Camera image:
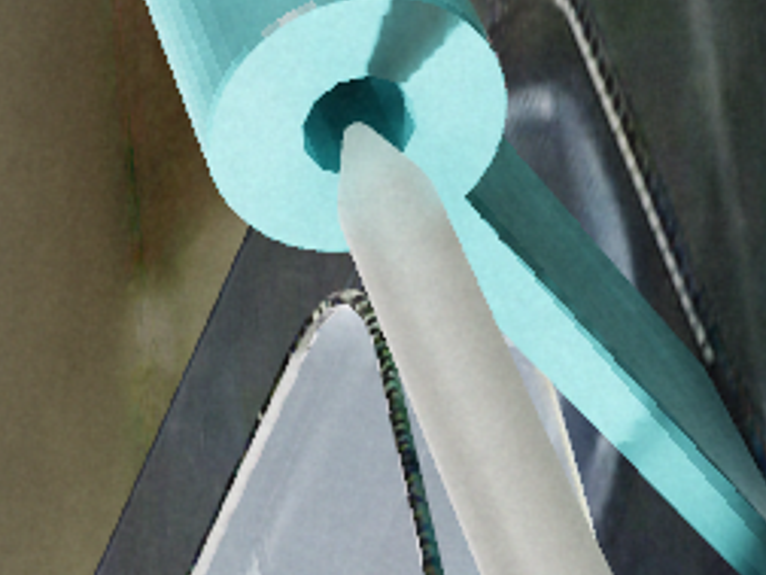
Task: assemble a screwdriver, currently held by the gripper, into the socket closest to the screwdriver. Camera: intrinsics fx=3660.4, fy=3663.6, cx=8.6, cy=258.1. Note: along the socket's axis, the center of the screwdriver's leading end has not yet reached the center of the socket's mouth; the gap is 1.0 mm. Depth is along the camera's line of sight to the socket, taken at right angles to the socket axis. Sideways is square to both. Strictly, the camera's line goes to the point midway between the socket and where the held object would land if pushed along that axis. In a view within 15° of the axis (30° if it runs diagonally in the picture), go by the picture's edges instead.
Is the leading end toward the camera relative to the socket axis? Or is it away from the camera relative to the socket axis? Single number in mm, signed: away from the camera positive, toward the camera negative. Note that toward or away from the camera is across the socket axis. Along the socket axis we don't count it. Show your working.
Leading end at (357, 134), socket at (359, 126)
Gap along the axis ≈ 1.0 mm
Pushed straight in, it lands at (353, 124)
Its miss has a component of 3.9 px toward the camera
Scale that way ≈ 14.21 px/mm
Offset = 3.9 / 14.21 = 0.3 mm
Answer: -0.3

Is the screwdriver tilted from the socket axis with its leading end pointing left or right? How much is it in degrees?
1 degree right

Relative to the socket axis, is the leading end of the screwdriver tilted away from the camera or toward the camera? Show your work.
If it were straight, the screwdriver would be seen about 36° from end-on
It's seen about 31° from end-on
Its tail end leans 36 - 31 = 5° toward the camera, so its leading end points away from the camera
Answer: away

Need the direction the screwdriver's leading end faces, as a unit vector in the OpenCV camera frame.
[-0.12, -0.51, 0.85]

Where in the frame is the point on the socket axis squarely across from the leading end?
(363, 136)
